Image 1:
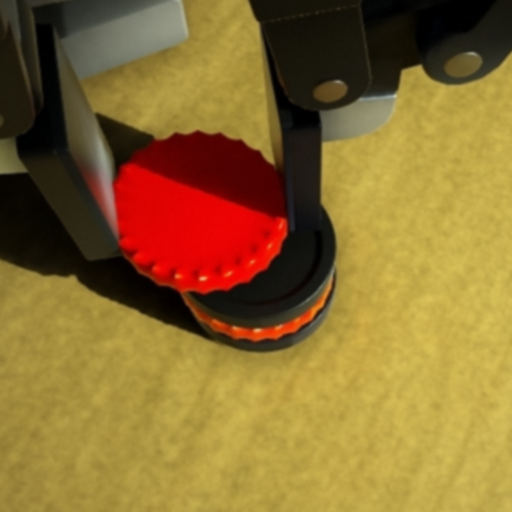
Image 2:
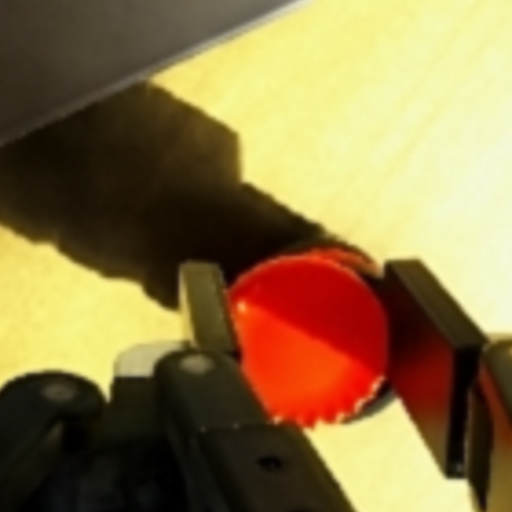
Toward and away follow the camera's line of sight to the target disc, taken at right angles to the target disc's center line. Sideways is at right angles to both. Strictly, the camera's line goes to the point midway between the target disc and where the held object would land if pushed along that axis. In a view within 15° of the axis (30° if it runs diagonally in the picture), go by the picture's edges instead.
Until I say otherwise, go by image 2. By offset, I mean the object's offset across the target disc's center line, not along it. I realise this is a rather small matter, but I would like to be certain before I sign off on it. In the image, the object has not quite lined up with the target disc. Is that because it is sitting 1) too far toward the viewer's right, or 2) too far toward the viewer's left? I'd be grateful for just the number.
2

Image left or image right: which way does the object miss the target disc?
Image left

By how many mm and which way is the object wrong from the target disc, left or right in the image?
5.7 mm left

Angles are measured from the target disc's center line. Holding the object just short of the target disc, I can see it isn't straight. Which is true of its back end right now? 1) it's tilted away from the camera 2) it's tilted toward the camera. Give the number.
2

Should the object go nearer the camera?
No
